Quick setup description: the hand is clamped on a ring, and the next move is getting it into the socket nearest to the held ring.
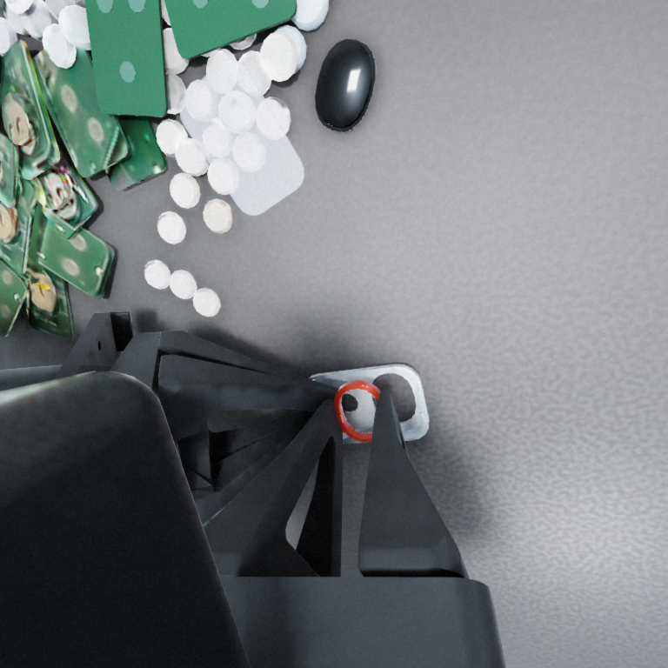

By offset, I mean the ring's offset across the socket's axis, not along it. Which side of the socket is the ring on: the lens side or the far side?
the lens side
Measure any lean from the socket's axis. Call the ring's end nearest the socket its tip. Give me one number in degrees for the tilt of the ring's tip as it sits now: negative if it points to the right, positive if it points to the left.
+3°
